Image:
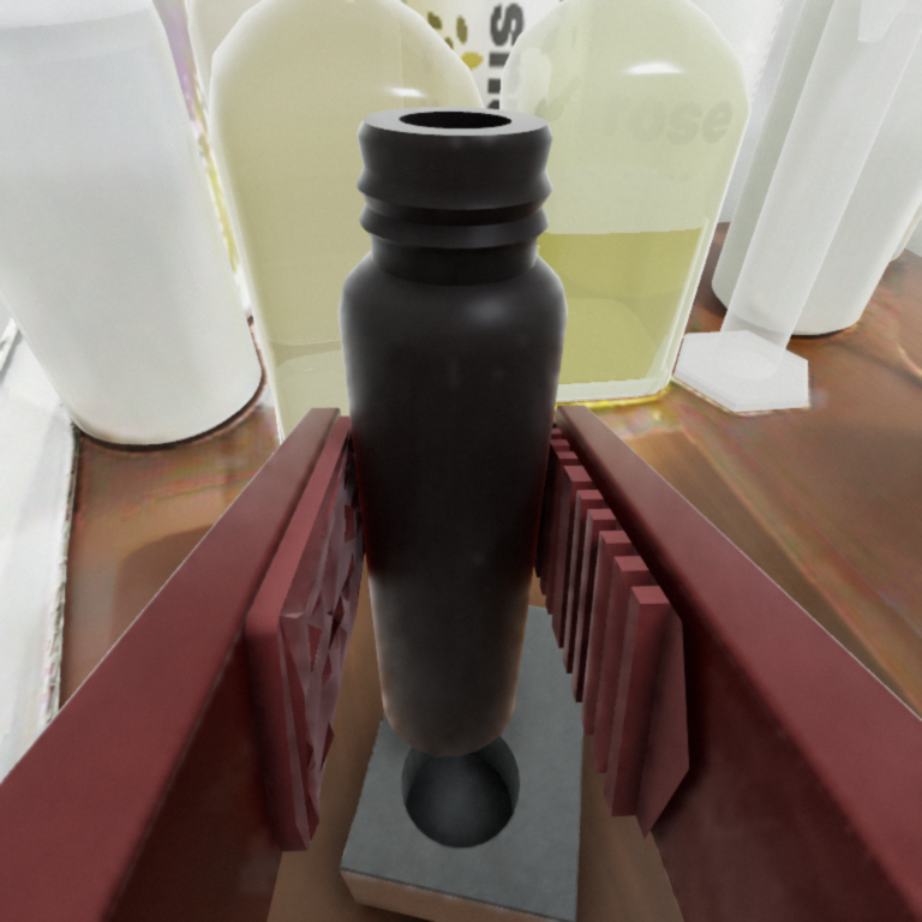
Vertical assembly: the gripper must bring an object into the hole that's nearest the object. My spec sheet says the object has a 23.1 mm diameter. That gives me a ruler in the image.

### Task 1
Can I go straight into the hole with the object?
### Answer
No. Swing the object's top 7° towards the camera, pivoting on its leading end. Move the object 2.6 mm right and 4.9 mm towards the camera. Then guide it straight in.
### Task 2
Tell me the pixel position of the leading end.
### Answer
(449, 694)
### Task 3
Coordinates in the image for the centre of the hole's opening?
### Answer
(460, 779)
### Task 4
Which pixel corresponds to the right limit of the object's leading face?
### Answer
(515, 696)
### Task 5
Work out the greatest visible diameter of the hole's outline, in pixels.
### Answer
129 px
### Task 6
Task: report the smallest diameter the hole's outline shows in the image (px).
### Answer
118 px
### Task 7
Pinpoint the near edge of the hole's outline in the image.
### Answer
(459, 848)
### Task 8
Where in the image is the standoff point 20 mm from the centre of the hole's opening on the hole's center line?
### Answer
(462, 740)
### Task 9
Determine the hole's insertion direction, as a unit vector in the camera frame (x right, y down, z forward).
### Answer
[-0.02, 0.72, 0.70]
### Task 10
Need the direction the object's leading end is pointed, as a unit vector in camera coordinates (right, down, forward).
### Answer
[-0.02, 0.79, 0.61]
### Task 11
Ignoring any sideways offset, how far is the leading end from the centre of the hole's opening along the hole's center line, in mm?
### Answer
27.5 mm
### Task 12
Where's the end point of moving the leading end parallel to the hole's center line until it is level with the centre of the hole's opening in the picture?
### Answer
(448, 753)
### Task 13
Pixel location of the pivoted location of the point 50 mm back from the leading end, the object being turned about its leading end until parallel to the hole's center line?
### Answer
(451, 503)
